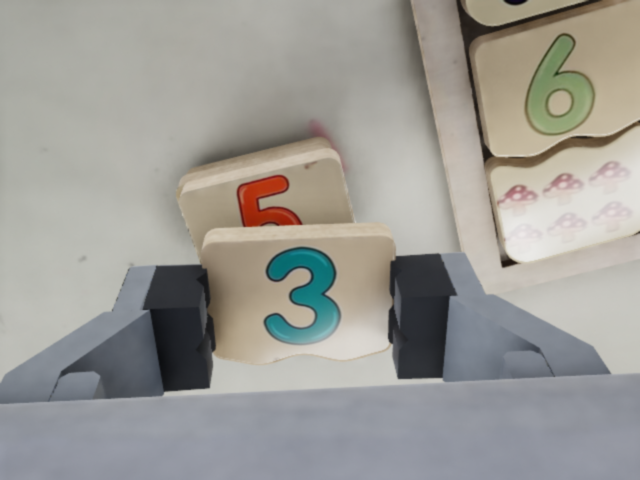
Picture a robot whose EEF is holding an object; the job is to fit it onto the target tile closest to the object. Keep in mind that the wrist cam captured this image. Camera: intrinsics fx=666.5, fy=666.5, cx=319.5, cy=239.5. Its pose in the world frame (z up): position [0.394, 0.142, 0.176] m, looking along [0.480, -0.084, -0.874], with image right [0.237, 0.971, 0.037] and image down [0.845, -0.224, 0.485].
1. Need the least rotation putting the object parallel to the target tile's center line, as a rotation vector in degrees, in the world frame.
[1, 1, 0]
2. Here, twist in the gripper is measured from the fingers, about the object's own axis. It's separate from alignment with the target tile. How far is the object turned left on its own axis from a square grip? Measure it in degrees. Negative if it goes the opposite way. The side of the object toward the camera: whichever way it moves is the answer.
-0.3
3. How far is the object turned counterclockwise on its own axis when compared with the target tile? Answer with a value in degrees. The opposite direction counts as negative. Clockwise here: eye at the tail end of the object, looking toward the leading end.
-12.8
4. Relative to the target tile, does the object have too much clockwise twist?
Yes.
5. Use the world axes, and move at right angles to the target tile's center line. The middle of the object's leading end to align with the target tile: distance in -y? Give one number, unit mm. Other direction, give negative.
5
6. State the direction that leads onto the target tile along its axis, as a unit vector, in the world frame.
[0.00, 0.00, -1.00]
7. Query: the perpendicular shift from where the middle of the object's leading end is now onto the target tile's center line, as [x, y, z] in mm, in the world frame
[-4.0, -4.7, 0.0]
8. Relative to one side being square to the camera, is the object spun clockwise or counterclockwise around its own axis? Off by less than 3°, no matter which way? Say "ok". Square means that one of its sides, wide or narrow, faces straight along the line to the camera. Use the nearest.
ok
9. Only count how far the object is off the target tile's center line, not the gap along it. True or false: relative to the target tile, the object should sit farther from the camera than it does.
False
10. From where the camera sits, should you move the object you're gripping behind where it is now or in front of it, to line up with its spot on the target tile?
In front
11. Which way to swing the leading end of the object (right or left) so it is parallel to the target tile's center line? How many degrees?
Right, 0.7°
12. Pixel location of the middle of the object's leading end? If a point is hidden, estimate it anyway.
[300, 288]
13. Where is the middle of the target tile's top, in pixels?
[273, 232]
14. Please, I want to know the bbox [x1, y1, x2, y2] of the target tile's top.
[181, 159, 361, 293]
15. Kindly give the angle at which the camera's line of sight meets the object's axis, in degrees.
32.0°
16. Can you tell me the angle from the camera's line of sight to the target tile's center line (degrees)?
28.4°
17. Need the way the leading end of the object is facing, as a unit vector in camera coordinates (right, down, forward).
[-0.05, -0.47, 0.88]
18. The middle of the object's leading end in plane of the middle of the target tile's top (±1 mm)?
No
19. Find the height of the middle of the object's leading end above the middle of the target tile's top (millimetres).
18 mm
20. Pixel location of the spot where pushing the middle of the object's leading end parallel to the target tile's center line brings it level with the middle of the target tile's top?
[299, 243]
